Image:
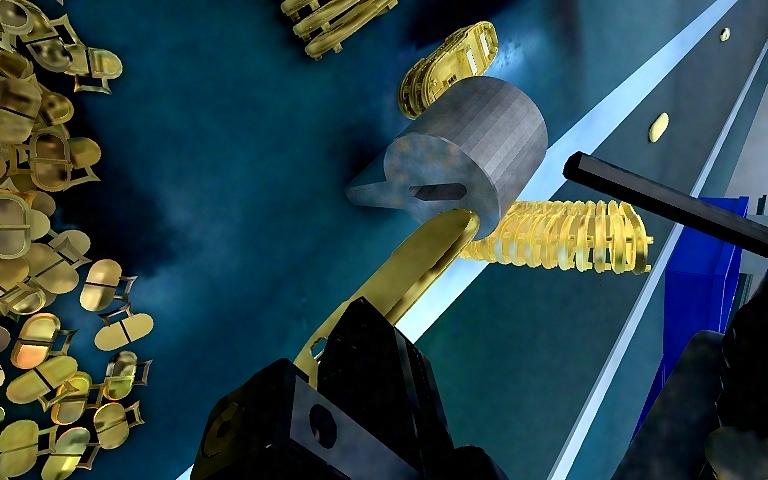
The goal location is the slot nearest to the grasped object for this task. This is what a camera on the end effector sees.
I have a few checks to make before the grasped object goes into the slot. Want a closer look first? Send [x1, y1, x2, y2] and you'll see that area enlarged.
[240, 70, 630, 460]
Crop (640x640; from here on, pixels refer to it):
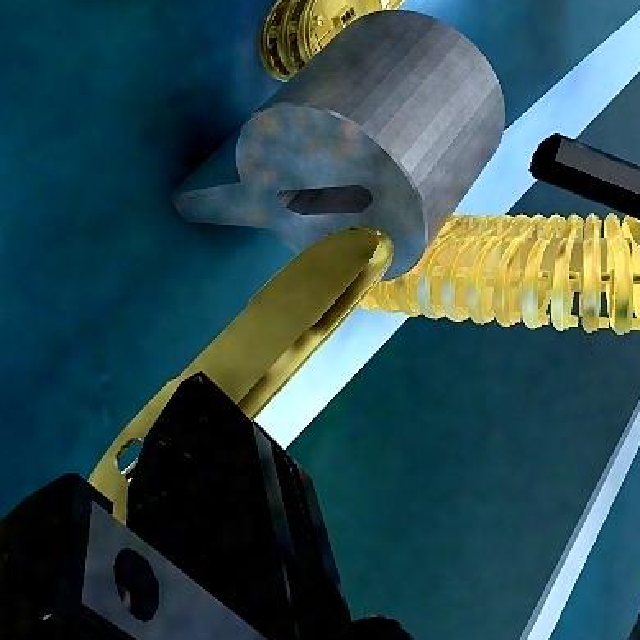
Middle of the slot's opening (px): (323, 201)
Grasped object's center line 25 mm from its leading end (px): (310, 297)
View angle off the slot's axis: 53 deg
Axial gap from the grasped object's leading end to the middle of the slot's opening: 3 mm
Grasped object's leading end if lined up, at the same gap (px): (317, 207)
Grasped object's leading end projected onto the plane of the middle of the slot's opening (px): (376, 225)
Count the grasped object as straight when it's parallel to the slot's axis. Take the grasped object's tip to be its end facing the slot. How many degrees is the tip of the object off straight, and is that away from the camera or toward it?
11°, toward the camera
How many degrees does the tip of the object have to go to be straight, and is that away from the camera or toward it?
11°, away from the camera
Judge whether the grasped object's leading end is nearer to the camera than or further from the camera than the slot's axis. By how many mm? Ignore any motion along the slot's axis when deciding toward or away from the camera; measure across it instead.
Nearer, 6 mm
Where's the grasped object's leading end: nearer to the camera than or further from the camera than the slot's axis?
Nearer
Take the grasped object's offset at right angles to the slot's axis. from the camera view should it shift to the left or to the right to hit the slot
to the left
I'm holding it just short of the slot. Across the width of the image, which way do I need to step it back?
To the left.
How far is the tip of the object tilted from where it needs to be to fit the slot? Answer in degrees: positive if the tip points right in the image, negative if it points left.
+4°
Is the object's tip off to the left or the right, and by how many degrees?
The right, 4°
